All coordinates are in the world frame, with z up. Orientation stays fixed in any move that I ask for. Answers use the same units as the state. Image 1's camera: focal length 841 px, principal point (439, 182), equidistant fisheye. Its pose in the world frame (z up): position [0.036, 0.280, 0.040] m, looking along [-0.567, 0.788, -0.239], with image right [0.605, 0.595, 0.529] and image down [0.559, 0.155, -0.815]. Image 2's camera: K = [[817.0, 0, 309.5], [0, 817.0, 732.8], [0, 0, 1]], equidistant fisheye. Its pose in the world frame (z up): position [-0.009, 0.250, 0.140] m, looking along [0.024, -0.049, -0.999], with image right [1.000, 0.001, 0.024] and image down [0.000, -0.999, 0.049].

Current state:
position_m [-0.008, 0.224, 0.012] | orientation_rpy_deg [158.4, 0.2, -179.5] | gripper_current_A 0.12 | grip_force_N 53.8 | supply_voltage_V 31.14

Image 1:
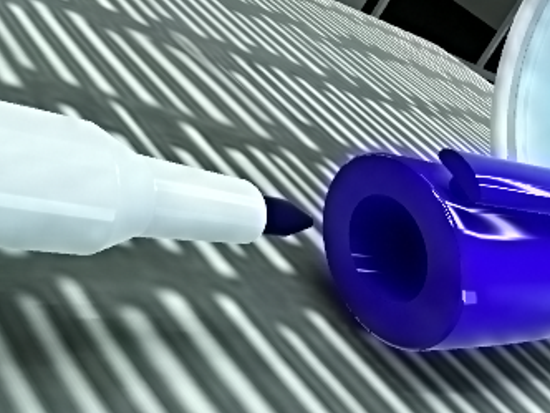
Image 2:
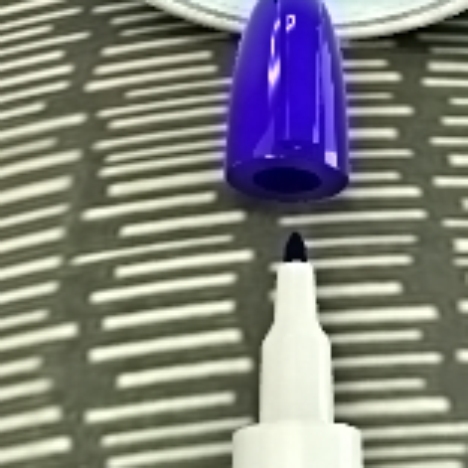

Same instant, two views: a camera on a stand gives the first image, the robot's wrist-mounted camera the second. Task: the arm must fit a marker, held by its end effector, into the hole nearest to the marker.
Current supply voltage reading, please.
31.14 V

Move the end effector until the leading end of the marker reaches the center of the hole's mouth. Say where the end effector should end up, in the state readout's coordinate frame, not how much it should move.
[-0.010, 0.237, 0.010]
